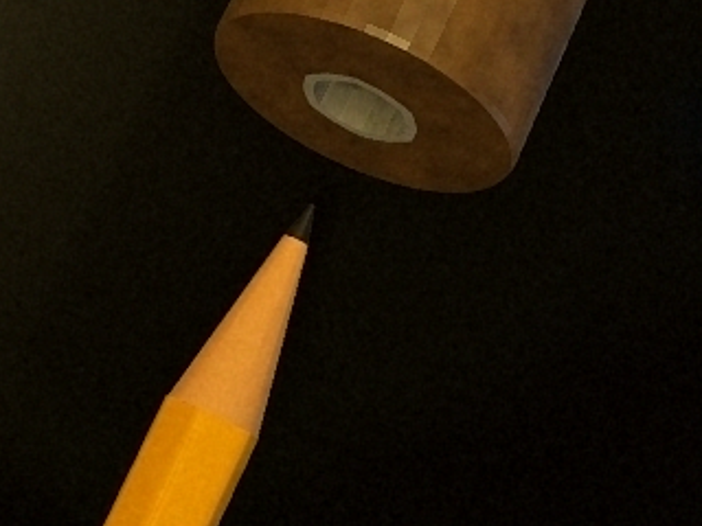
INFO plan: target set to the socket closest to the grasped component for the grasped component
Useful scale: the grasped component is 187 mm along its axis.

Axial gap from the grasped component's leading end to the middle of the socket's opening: 10.2 mm
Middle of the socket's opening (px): (359, 108)
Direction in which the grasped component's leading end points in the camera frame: [0.43, -0.89, 0.16]
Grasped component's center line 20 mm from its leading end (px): (194, 455)
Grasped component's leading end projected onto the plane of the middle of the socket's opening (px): (367, 88)
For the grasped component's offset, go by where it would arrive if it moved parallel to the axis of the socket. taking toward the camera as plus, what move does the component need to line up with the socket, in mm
-4.1 mm
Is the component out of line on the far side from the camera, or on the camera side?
On the camera side, 4.1 mm.
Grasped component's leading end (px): (312, 204)
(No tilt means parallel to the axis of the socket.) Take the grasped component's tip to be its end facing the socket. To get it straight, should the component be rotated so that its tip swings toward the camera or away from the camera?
Away from the camera
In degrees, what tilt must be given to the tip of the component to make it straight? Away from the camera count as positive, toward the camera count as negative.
+7°
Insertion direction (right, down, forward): [0.42, -0.86, 0.28]
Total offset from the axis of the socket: 4.1 mm
